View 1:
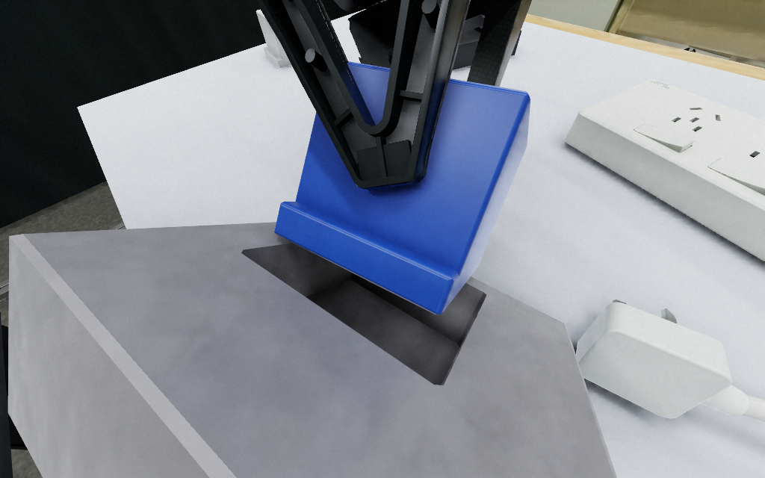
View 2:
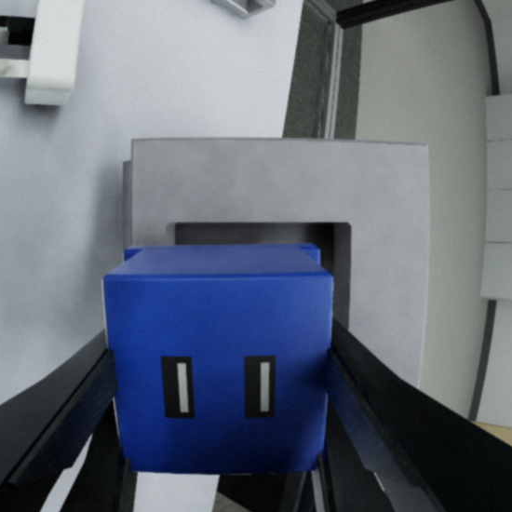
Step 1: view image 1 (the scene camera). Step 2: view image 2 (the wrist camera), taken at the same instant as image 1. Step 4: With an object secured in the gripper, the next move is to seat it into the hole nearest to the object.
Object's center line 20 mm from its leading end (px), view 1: (413, 191)
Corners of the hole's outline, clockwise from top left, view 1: (237, 250), (367, 232), (487, 294), (441, 389)
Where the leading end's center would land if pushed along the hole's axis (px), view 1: (389, 261)
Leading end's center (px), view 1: (392, 254)
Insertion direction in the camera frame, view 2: [-0.01, 0.00, 1.00]
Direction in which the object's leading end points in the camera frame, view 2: [-0.01, -0.06, 1.00]
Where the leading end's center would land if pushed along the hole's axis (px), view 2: (223, 319)
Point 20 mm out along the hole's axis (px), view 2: (265, 318)
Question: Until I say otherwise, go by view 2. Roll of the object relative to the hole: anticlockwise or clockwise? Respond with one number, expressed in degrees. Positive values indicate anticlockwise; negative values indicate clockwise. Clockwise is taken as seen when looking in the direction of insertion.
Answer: 0.8
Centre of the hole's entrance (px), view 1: (388, 276)
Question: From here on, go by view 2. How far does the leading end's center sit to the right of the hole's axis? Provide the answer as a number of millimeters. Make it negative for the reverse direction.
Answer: -11
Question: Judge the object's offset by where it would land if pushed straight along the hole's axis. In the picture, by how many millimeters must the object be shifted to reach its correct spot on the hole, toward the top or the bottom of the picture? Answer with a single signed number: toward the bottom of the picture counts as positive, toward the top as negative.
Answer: -5 mm
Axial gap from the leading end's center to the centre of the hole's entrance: 3 mm
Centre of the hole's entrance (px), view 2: (259, 302)
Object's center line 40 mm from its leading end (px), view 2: (219, 379)
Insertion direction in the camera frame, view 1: [-0.34, 0.90, 0.26]
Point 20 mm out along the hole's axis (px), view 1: (416, 207)
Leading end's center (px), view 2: (222, 321)
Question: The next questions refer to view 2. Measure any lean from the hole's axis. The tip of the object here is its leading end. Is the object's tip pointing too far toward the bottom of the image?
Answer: No
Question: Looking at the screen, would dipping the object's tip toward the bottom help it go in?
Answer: Yes
